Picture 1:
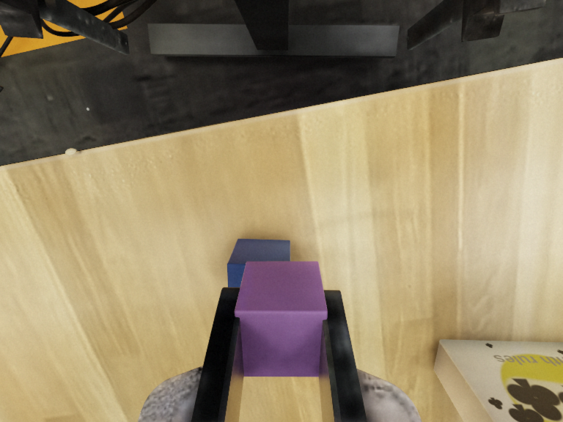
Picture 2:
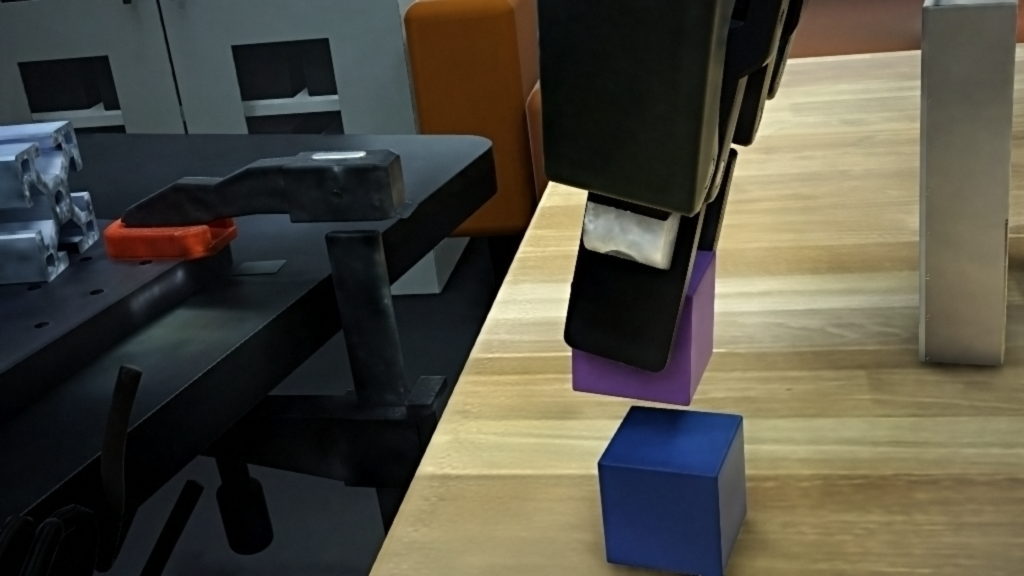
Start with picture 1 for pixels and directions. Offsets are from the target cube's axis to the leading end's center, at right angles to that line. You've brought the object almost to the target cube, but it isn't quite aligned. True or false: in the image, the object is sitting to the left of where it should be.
False
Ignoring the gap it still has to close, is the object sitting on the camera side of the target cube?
Yes
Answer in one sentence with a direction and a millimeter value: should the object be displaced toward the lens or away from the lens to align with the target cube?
It should be displaced 9.0 mm away from the lens.
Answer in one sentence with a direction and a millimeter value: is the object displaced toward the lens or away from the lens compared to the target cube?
It is displaced 9.0 mm toward the lens.
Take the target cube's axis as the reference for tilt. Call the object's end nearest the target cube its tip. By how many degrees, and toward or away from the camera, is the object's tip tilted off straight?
4.3 degrees, toward the camera.
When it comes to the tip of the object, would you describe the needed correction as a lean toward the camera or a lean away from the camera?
Away
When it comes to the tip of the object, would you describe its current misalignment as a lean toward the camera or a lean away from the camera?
Toward
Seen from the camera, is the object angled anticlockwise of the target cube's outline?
Yes
